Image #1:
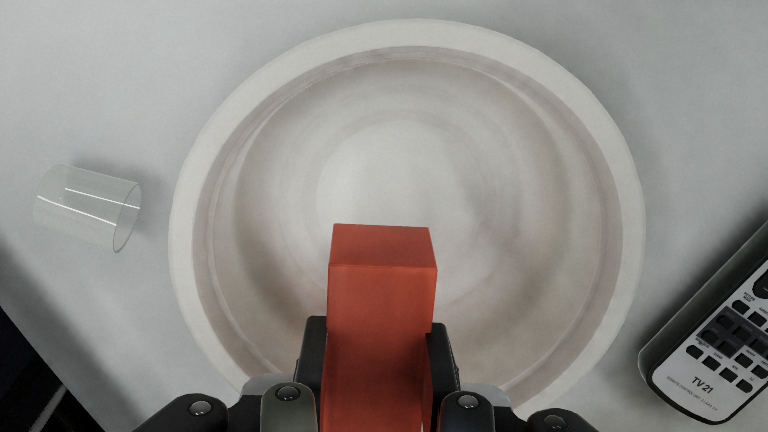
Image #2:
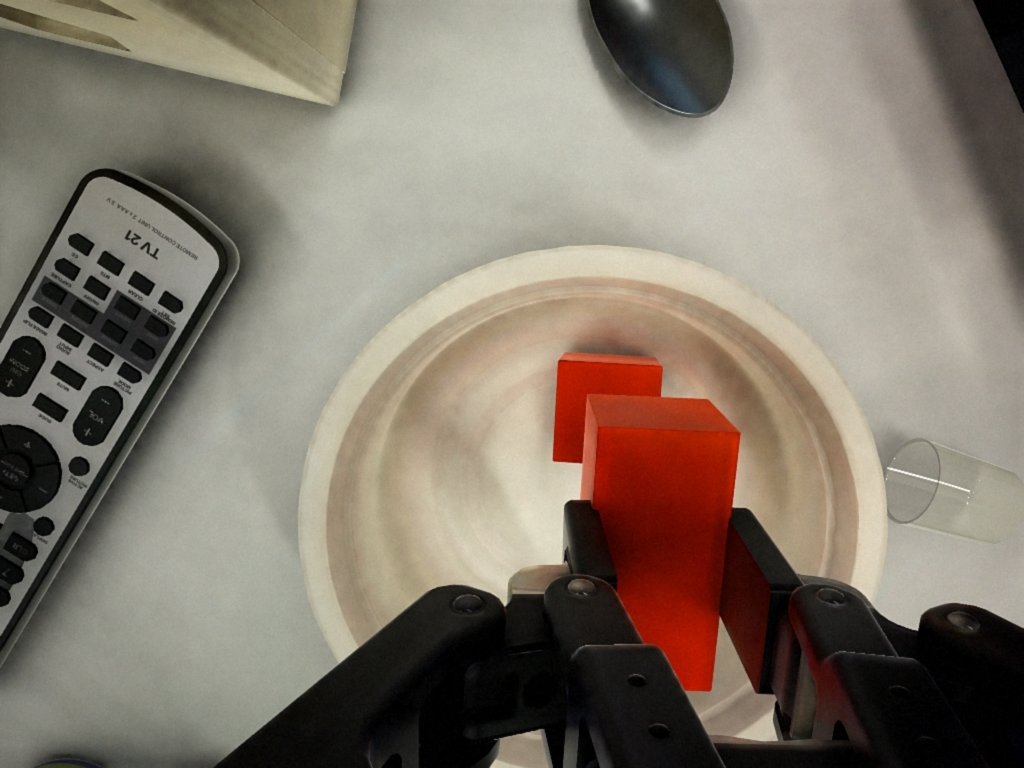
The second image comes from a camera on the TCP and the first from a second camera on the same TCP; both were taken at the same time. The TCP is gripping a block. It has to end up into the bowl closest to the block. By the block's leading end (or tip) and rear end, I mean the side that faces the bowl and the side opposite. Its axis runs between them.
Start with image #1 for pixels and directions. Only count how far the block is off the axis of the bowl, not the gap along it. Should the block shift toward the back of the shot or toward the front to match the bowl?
Toward the front

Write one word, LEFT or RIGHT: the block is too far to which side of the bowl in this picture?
LEFT

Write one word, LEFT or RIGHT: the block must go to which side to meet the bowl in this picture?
RIGHT
